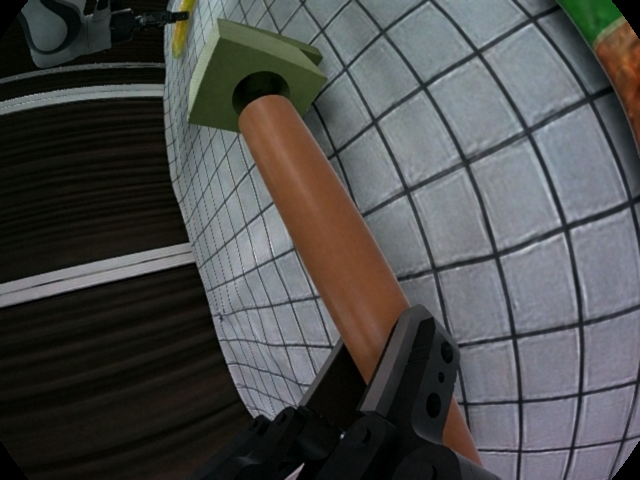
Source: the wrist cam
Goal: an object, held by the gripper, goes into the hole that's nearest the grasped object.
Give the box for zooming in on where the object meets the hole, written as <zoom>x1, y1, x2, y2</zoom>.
<zoom>170, 0, 500, 330</zoom>
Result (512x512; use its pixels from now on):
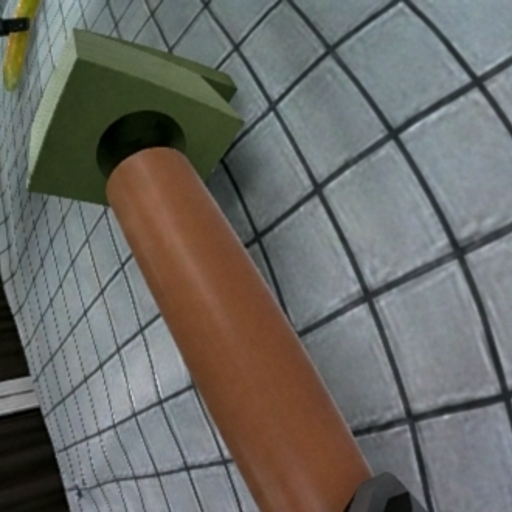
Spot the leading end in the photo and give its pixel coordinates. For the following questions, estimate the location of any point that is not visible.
x=147, y=180
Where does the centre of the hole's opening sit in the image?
x=141, y=151
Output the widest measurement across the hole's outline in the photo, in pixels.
92 px
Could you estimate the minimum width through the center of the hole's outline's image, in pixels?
76 px
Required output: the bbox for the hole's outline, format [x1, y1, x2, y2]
[96, 110, 186, 188]
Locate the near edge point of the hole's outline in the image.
x=127, y=113
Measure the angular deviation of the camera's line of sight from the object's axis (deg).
47°
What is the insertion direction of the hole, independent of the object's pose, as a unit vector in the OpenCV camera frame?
[-0.34, -0.82, 0.46]
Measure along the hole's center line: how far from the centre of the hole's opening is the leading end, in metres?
0.018 m
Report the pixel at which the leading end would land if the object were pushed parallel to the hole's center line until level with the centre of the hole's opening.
x=137, y=153
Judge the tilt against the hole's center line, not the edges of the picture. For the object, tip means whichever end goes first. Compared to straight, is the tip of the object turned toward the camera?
Yes
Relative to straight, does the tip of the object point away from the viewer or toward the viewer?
toward
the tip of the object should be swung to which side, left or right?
right
